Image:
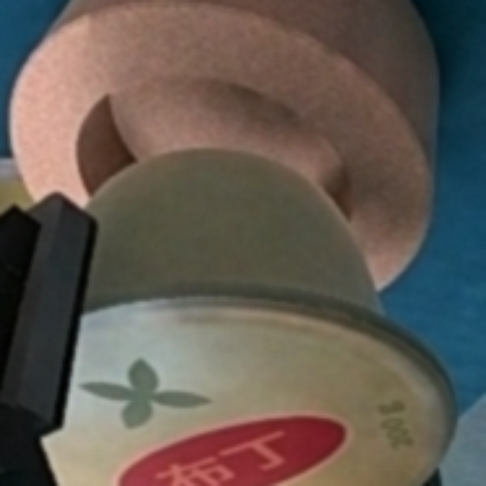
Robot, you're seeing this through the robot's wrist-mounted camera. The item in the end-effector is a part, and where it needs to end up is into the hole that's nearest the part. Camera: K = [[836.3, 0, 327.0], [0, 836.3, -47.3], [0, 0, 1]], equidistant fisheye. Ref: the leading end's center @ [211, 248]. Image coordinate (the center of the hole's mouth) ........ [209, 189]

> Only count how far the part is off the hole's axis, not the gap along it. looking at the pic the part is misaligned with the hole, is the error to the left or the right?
to the right
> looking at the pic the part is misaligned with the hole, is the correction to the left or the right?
to the left
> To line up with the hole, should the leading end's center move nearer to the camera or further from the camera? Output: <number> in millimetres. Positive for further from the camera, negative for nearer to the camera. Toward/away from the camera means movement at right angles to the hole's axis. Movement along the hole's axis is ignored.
4.0
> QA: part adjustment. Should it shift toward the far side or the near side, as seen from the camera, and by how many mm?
Far side, 4.0 mm
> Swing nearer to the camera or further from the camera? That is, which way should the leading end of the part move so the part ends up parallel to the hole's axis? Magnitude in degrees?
nearer, 9.5°
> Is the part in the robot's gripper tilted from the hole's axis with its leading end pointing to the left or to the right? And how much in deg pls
left, 12.4°
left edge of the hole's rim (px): [76, 140]
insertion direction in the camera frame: [0.14, -0.47, 0.87]
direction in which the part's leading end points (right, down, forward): [-0.12, -0.40, 0.91]
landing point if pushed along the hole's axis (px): [232, 184]
